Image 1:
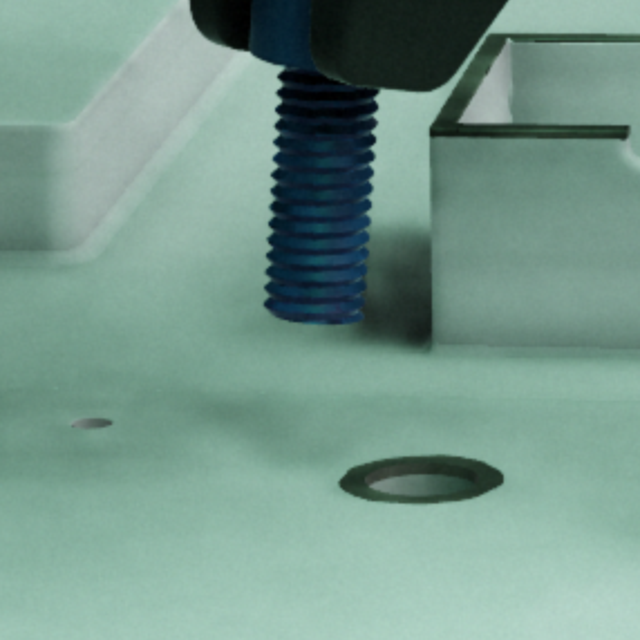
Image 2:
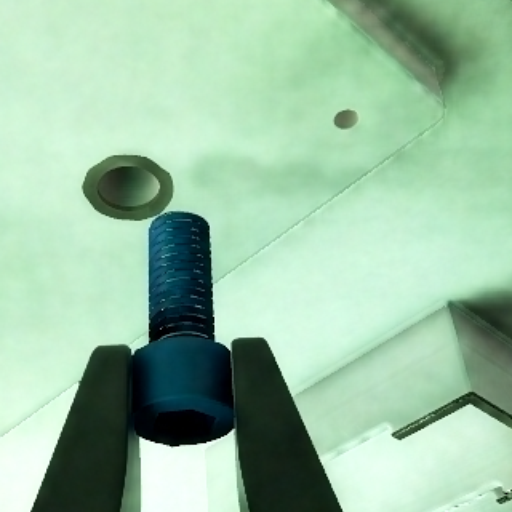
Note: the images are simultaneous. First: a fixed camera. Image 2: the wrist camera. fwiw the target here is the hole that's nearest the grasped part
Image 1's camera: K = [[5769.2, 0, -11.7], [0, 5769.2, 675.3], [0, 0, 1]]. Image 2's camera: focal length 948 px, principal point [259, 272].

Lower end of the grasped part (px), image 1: [313, 314]
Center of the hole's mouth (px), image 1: [422, 479]
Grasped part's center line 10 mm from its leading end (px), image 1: [321, 186]
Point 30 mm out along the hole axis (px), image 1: [415, 99]
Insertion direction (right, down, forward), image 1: [0.04, 0.95, 0.32]
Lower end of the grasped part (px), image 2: [179, 227]
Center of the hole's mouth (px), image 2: [128, 189]
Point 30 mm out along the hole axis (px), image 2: [127, 363]
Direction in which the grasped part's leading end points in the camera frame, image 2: [-0.07, -0.82, 0.57]
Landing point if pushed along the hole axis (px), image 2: [176, 160]
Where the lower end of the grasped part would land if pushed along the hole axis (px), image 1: [317, 471]
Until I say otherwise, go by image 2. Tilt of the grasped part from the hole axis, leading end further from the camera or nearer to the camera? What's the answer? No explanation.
Nearer
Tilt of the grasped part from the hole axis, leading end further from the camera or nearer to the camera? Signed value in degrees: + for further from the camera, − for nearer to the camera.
-5.4
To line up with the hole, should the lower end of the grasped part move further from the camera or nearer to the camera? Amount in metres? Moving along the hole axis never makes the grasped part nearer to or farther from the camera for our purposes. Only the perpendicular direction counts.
0.0054 m further
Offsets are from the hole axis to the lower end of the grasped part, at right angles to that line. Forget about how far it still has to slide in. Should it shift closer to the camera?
No
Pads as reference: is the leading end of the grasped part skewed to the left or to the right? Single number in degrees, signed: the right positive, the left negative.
0.0
